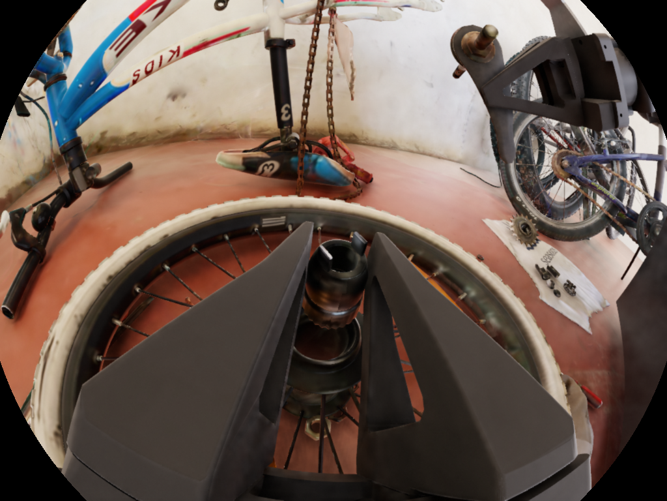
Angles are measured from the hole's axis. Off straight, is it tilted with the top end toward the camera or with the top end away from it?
Top toward
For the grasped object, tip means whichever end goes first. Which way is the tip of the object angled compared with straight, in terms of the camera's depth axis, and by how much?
Away from the camera, 10°
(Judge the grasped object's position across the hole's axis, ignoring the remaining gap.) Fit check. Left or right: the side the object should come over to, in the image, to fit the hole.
Left
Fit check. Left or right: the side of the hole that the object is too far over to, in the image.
Right
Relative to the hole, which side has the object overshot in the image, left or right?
Right
